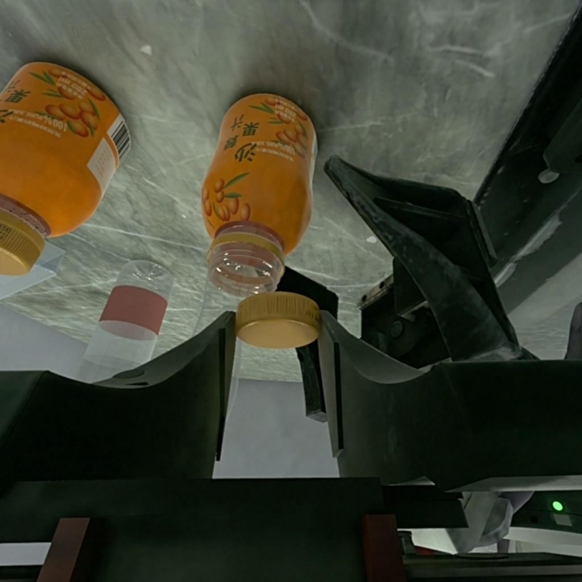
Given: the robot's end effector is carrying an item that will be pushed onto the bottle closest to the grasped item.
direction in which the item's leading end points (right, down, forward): [-0.01, -0.87, 0.49]
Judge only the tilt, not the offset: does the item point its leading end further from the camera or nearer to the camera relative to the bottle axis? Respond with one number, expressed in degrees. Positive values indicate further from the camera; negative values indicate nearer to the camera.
2
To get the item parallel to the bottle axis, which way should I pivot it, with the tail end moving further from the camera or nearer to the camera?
further
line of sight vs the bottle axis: 61°
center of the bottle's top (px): [242, 282]
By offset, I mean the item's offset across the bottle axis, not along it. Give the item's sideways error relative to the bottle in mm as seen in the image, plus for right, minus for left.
+19.4 mm
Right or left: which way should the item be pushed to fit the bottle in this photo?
It should be pushed to the left.
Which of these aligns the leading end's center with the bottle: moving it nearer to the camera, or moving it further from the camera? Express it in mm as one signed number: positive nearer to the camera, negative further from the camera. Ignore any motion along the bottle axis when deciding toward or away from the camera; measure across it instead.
0.9
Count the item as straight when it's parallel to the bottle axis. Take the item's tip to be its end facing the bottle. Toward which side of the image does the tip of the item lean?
Left
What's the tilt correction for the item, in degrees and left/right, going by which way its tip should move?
5° right
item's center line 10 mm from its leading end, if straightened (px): [275, 330]
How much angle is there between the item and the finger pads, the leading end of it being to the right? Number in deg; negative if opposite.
0
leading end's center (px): [277, 311]
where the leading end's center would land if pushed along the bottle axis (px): [280, 289]
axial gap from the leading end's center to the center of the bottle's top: 12.5 mm
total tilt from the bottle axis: 6°
